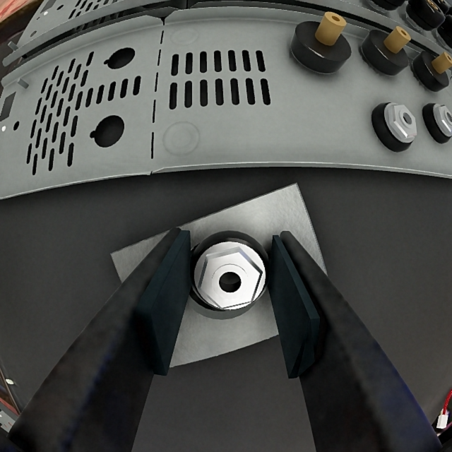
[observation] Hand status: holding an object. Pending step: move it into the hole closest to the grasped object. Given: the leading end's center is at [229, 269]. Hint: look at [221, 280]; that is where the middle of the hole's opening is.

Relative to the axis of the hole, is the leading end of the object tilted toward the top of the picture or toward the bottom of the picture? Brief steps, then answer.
Leading end at [229, 269]
10 mm back along its center line: [229, 277]
If it were straight, that would be at [230, 275]
The difference has a component of 2.0 px toward the bottom of the picture
At about 2.93 px/mm, that's 2.0 / 2.93 = 0.7 mm
Its back end leans asin(0.7 / 10) = 4° that way, so its leading end points toward the top of the picture
Answer: up
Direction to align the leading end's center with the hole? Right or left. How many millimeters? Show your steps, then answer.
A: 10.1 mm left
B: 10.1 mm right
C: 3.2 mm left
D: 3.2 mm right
Leading end at [229, 269], hole at [221, 280]
Gap along the axis ≈ 2.0 mm
Pushed straight in, it lands at [229, 268]
Its miss has a component of 8.4 px right
Scale that way ≈ 2.6 px/mm
Offset = 8.4 / 2.6 = 3.2 mm
Answer: C
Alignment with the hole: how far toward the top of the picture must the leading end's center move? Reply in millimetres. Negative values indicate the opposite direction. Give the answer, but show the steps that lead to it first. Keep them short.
Leading end at [229, 269], hole at [221, 280]
Gap along the axis ≈ 2.0 mm
Pushed straight in, it lands at [229, 268]
Its miss has a component of 11.9 px toward the top of the picture
Scale that way ≈ 2.52 px/mm
Offset = 11.9 / 2.52 = 4.7 mm
Answer: -4.7
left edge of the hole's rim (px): [178, 279]
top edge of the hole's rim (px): [220, 237]
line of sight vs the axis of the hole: 14 deg
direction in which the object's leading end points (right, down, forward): [0.00, -0.07, 1.00]
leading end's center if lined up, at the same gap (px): [220, 281]
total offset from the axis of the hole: 5.7 mm
